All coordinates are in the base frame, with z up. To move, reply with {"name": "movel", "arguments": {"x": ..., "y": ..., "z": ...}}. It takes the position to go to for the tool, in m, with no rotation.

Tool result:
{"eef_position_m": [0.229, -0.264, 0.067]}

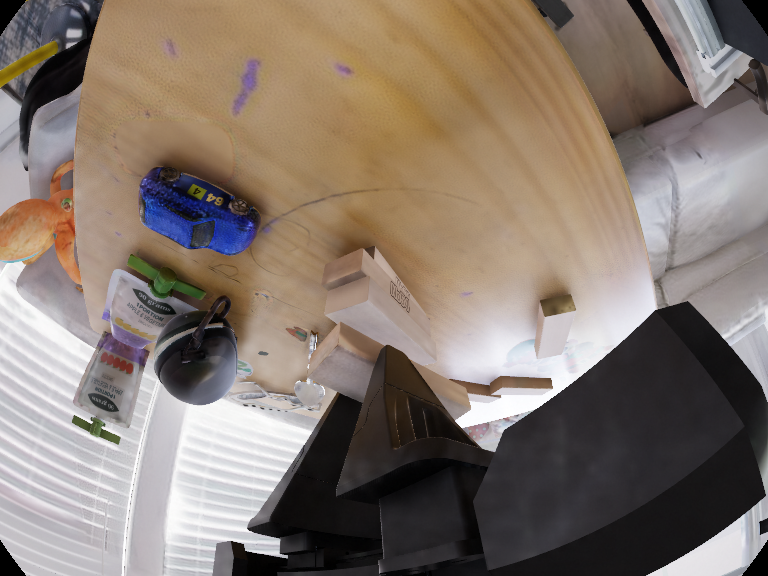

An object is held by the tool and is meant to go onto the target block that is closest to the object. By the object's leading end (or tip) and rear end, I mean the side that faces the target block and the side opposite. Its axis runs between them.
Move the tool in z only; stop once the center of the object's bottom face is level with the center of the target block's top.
{"name": "movel", "arguments": {"x": 0.229, "y": -0.264, "z": 0.045}}
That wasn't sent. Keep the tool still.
{"name": "movel", "arguments": {"x": 0.229, "y": -0.264, "z": 0.067}}
